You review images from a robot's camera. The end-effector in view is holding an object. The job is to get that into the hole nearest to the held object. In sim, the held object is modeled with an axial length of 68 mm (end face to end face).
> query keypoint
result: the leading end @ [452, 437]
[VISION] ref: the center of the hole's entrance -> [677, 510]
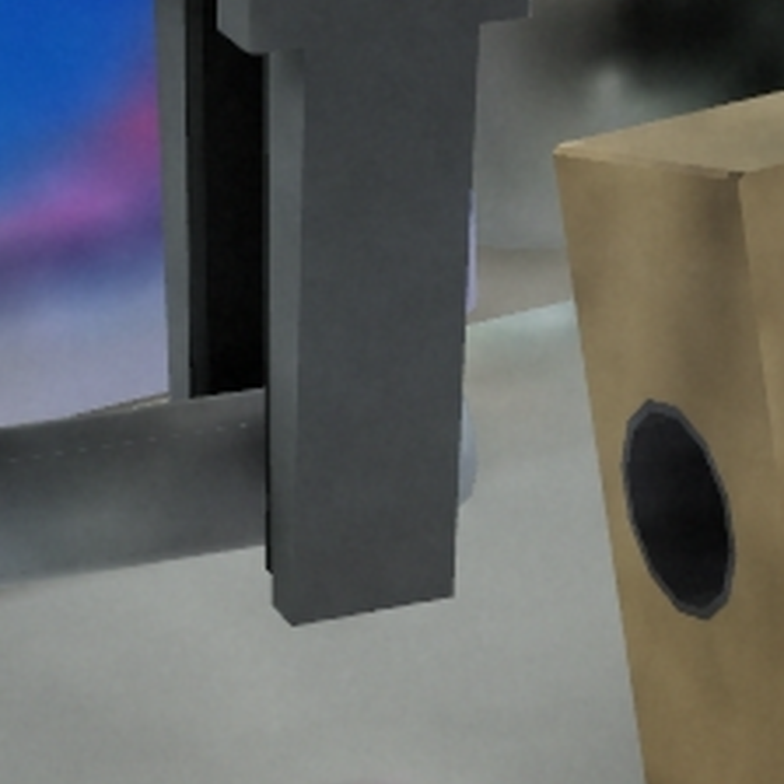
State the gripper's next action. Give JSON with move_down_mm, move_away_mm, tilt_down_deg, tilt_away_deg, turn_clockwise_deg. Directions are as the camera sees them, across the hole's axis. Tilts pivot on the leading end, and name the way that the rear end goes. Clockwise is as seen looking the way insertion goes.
{"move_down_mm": 10.2, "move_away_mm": 2.0, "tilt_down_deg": 5, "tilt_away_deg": 0, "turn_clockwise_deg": 0}
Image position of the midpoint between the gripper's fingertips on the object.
[309, 535]
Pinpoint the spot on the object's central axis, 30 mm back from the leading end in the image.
[92, 493]
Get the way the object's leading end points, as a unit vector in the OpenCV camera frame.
[0.93, -0.16, 0.34]
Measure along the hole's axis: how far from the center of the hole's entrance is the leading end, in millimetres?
18.2 mm
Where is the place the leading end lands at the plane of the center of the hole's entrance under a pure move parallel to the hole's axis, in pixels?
[656, 384]
